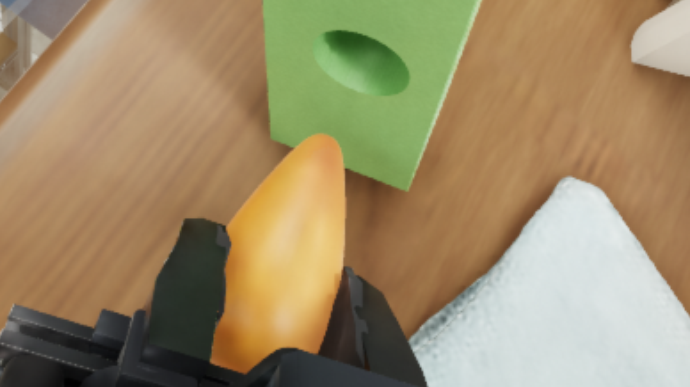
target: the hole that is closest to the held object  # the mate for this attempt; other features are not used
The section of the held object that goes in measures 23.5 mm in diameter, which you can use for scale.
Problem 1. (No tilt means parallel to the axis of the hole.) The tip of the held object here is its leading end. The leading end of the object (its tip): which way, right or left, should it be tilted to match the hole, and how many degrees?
Right, 4°
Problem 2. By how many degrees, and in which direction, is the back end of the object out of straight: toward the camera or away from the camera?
11°, away from the camera
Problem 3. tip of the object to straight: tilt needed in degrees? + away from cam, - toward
+11°
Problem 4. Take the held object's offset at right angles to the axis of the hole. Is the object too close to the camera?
No.
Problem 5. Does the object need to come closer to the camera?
Yes.
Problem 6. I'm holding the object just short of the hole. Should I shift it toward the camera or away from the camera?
I should shift it toward the camera.
